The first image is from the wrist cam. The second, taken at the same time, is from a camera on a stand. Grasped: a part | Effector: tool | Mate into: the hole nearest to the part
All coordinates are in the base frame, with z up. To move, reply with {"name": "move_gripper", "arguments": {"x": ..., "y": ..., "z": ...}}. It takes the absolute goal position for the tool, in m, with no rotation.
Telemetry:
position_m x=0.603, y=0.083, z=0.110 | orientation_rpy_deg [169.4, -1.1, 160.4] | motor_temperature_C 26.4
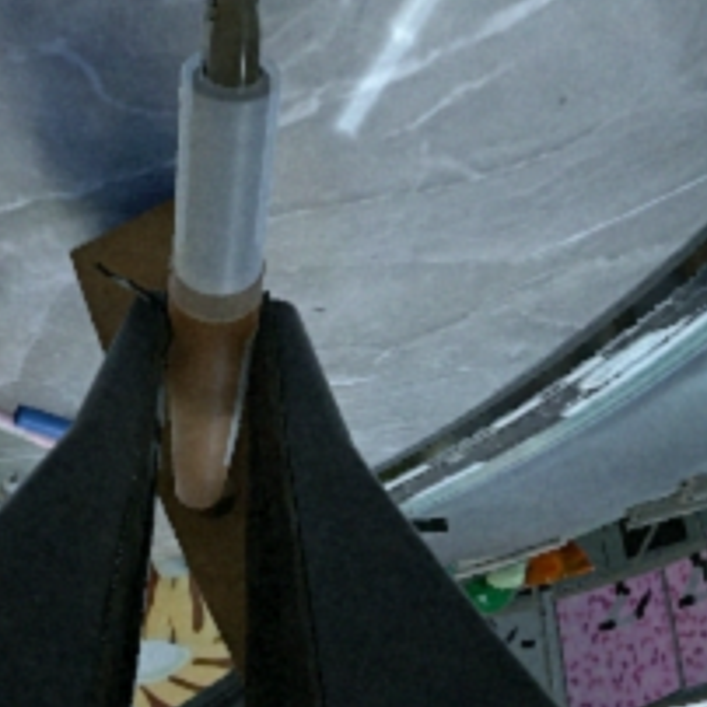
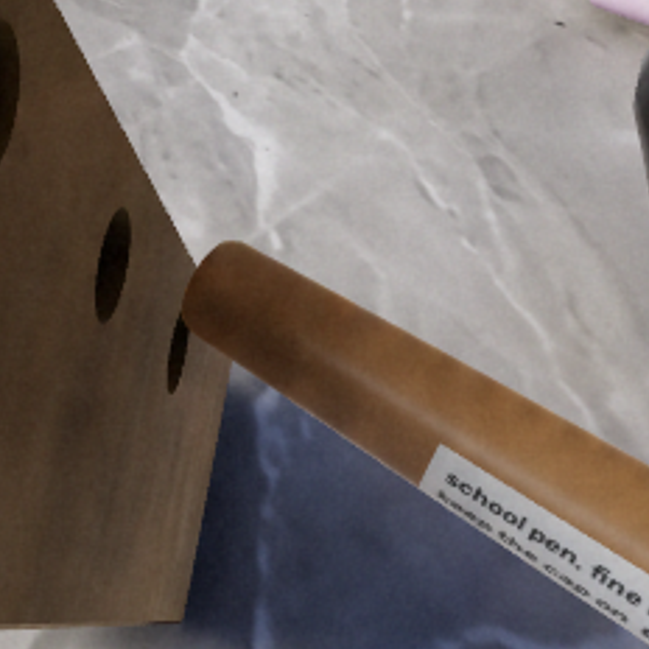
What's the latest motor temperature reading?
26.4 C

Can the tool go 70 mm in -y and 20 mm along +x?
{"name": "move_gripper", "arguments": {"x": 0.623, "y": 0.013, "z": 0.110}}
